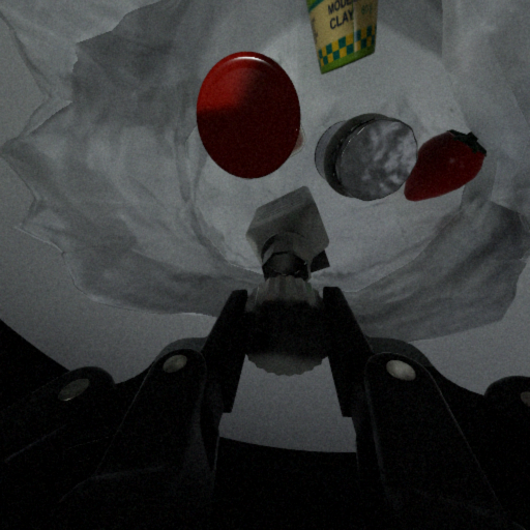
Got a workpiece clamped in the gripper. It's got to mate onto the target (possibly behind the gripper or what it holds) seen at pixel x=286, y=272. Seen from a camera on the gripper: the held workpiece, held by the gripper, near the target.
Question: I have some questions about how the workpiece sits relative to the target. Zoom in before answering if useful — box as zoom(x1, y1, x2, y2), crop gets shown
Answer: zoom(220, 240, 410, 430)
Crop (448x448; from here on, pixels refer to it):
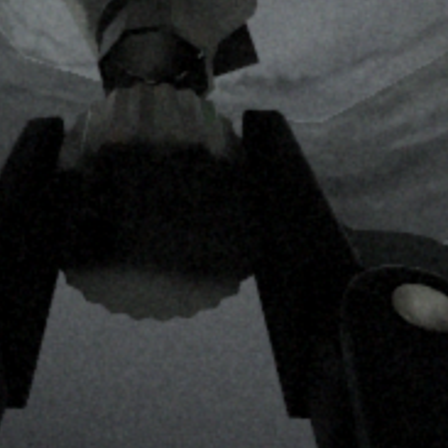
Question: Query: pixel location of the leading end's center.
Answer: (152, 167)
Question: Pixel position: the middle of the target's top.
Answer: (156, 76)
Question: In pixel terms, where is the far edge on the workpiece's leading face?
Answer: (151, 245)
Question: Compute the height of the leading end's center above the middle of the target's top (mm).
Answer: 31 mm
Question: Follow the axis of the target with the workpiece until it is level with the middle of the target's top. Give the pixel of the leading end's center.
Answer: (153, 76)
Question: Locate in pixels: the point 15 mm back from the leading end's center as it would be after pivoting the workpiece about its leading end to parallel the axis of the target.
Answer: (150, 235)
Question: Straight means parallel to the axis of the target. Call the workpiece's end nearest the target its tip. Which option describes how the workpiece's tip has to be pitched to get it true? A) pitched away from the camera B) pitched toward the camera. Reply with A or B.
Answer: B
